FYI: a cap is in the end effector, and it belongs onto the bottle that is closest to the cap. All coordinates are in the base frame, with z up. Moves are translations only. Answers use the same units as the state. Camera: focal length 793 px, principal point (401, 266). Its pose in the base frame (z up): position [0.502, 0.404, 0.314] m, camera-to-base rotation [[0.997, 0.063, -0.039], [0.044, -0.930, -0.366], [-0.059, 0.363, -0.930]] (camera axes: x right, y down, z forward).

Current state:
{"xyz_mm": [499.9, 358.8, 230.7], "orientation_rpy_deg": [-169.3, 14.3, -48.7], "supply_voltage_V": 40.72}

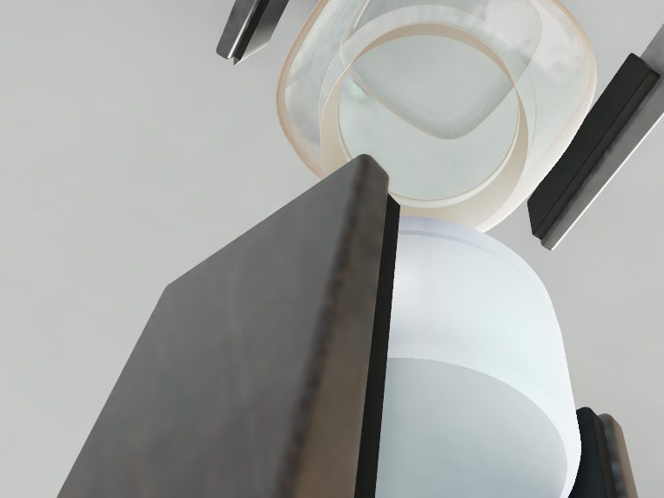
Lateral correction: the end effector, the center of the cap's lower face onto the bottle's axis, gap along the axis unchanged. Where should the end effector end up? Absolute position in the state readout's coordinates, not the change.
[500.2, 375.8, 230.7]
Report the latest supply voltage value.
40.72 V
